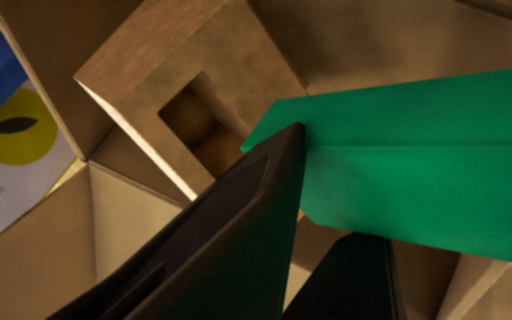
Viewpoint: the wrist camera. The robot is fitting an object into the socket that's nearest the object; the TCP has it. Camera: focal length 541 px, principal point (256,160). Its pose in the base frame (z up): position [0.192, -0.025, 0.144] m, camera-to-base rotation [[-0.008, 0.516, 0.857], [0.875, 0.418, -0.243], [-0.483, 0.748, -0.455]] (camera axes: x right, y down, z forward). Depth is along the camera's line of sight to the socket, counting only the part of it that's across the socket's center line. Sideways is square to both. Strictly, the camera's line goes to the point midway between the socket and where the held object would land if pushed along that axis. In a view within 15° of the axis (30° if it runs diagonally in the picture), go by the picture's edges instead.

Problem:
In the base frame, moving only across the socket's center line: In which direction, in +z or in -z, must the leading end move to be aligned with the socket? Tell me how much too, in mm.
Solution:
4.1 mm +z
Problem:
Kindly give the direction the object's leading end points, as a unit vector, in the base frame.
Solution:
[0.72, -0.68, -0.14]
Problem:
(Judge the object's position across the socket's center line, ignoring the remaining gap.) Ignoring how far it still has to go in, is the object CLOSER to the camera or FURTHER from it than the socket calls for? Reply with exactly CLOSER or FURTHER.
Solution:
FURTHER
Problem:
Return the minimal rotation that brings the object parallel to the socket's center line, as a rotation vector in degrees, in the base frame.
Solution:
[8, 10, -9]
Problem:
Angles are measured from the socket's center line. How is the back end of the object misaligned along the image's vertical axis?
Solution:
Tilted up
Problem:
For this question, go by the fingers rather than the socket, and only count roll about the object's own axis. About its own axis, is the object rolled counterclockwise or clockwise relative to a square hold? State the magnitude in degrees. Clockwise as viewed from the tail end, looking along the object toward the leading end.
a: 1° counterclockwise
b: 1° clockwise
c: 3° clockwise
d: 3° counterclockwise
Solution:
d
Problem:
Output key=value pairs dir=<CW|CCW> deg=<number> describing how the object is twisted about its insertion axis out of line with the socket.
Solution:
dir=CCW deg=3
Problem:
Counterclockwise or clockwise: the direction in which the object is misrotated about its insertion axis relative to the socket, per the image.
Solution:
counterclockwise
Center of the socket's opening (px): (213,130)
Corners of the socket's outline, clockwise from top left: (156,113), (203,69), (263,146), (222,187)
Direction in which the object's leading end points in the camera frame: [-0.53, -0.02, 0.85]
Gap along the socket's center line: 33.1 mm
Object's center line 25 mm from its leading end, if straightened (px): (365,200)
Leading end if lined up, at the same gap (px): (273,165)
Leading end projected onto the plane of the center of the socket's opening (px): (232,130)
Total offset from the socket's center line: 6.0 mm
